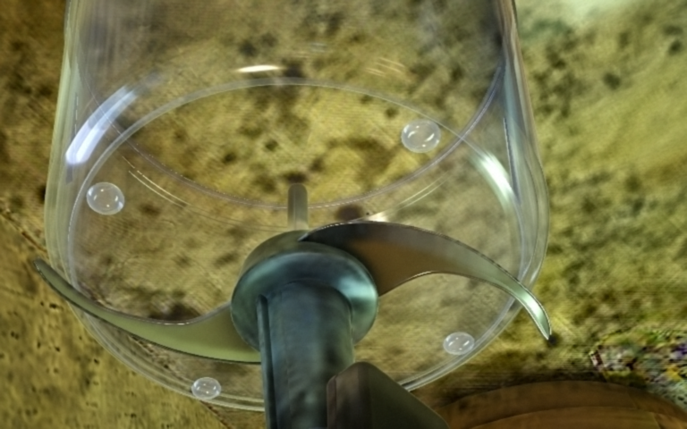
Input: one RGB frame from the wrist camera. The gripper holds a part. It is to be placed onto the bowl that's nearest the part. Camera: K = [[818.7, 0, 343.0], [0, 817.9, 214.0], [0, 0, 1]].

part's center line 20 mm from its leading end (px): [306, 344]
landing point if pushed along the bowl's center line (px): [303, 257]
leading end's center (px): [303, 279]
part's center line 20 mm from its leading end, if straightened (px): [305, 357]
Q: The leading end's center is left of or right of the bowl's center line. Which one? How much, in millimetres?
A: 0.3 mm right
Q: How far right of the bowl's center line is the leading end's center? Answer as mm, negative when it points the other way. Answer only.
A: +0.3
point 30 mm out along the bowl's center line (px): [304, 392]
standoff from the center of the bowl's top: 6.5 mm
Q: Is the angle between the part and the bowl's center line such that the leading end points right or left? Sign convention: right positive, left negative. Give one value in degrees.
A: -1
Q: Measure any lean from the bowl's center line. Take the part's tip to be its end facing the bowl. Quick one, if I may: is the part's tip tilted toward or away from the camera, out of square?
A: Away
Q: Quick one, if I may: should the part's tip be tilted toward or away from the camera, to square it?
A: Toward
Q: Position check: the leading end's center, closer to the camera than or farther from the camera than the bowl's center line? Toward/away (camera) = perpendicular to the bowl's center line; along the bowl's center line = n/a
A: closer
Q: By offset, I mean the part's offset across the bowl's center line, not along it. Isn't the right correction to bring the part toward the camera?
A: No
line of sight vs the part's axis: 37°
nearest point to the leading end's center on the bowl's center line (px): [302, 300]
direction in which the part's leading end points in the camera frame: [-0.07, -0.53, 0.85]
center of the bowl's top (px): [301, 278]
